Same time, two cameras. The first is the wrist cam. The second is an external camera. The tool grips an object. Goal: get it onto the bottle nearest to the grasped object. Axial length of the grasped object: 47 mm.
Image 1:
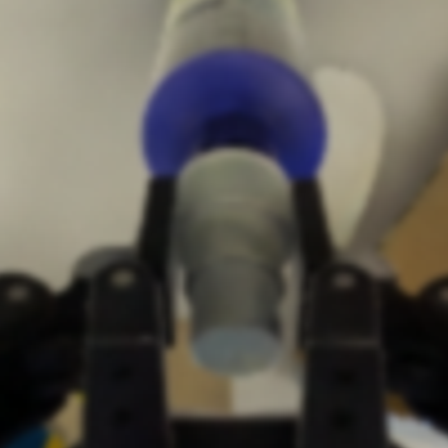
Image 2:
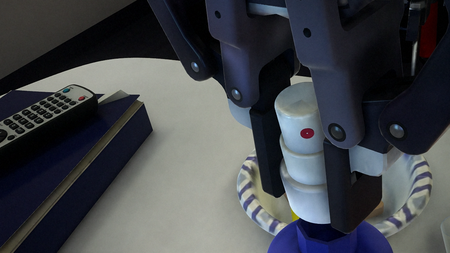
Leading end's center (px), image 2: (325, 194)
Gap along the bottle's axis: 13 mm
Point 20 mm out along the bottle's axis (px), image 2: (322, 182)

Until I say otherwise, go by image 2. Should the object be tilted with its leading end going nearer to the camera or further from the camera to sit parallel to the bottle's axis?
Nearer

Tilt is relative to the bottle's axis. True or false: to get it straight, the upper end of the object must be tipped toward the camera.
False
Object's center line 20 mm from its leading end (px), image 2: (316, 156)
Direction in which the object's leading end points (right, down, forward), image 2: [0.29, 0.73, 0.62]
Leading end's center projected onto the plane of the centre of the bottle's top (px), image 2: (327, 219)
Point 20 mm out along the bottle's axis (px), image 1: (234, 216)
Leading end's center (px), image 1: (232, 194)
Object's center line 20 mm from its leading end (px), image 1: (232, 253)
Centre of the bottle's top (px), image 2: (325, 222)
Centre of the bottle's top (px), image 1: (233, 174)

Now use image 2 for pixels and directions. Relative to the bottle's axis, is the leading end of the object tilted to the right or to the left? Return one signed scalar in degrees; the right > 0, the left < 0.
6.2

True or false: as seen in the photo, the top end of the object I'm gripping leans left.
True

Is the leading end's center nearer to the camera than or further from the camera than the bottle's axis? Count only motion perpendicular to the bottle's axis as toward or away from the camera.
Further

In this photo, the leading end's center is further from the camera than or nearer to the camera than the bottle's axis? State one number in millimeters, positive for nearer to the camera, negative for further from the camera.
-2
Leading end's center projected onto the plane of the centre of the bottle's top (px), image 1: (232, 167)
